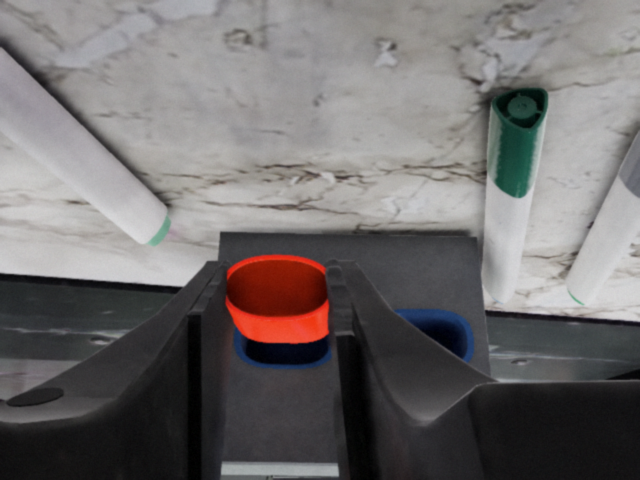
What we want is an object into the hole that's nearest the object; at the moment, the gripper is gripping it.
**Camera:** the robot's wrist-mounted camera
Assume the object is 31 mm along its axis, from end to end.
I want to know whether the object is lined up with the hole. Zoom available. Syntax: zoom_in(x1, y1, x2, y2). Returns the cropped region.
zoom_in(200, 190, 380, 370)
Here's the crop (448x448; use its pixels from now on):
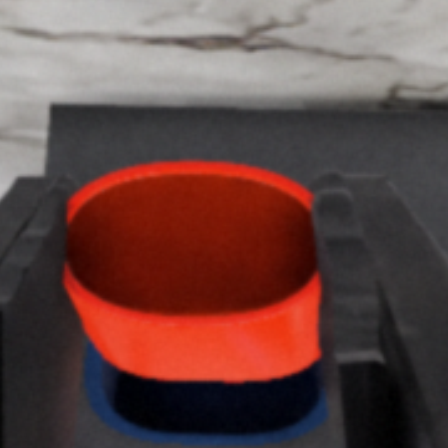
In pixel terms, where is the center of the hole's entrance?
(213, 365)
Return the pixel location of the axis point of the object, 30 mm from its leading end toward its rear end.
(193, 243)
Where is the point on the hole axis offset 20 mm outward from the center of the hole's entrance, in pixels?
(208, 316)
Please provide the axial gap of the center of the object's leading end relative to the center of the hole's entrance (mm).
24.6 mm
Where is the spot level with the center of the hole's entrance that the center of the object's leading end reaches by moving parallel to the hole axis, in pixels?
(217, 366)
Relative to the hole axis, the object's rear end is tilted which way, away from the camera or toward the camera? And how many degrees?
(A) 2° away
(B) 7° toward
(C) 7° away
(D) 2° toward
B
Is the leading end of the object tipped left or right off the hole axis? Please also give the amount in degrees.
right, 2°
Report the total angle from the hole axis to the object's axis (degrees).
7°
